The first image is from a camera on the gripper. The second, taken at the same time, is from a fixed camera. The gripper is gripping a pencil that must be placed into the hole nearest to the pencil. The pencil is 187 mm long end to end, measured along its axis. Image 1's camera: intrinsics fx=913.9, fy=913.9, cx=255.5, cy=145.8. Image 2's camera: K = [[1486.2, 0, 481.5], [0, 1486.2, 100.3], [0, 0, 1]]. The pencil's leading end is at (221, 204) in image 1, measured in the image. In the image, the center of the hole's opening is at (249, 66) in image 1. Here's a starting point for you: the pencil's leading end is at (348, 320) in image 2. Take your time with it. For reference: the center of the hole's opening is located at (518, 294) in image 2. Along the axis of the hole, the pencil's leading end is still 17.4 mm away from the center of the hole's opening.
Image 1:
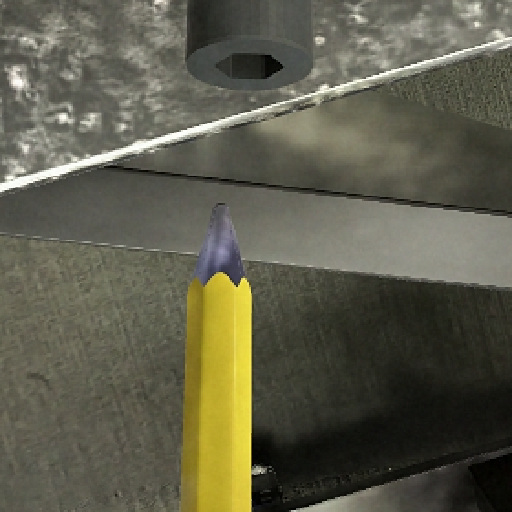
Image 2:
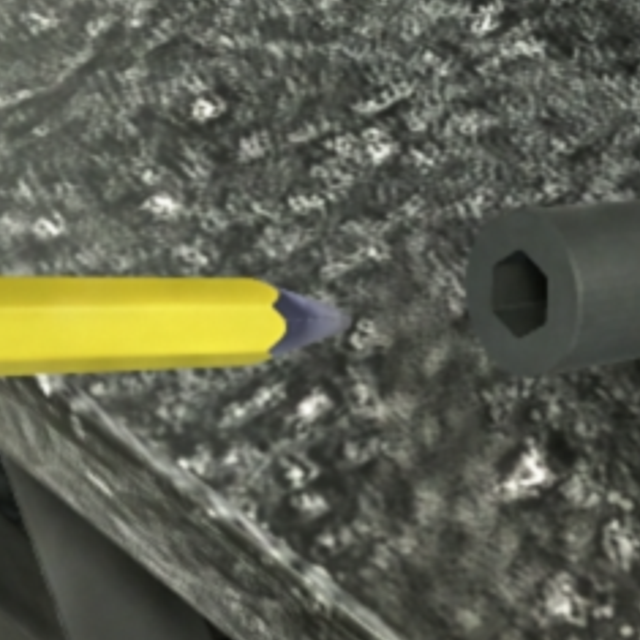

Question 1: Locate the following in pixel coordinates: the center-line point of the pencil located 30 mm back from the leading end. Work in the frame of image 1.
(216, 456)

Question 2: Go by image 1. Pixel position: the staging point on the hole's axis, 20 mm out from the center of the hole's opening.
(248, 218)

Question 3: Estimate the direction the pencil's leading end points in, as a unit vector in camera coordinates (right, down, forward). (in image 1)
[0.00, -0.90, 0.44]

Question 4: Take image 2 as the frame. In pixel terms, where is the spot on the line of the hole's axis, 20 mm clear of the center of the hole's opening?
(355, 316)

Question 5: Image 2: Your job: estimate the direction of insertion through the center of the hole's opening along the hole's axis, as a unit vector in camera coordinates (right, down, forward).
[0.75, -0.01, 0.67]

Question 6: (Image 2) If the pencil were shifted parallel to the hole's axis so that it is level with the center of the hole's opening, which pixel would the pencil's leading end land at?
(487, 300)

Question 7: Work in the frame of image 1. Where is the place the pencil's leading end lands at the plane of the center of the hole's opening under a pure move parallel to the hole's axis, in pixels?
(223, 76)

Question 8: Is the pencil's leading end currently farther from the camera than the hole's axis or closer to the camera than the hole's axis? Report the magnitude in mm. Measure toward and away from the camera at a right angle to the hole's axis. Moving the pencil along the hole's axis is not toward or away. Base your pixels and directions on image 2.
Farther, 5 mm

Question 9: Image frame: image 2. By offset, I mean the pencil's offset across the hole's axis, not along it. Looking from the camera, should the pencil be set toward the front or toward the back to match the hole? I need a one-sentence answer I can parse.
It should be set toward the front.

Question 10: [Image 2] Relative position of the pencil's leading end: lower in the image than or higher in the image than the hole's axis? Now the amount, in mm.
0 mm

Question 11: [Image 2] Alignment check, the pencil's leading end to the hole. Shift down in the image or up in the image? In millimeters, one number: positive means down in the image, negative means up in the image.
0

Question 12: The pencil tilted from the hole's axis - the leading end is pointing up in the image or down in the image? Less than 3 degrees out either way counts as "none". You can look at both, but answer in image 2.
Down

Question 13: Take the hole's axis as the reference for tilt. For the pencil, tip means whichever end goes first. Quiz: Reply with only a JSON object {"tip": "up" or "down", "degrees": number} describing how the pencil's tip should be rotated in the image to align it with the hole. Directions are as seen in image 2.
{"tip": "up", "degrees": 5}

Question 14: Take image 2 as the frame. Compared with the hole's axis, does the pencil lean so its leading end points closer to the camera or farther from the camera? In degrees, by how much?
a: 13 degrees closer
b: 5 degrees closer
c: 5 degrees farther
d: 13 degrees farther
c

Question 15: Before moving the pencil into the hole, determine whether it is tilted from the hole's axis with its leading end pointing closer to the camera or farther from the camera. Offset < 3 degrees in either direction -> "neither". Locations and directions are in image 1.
Farther
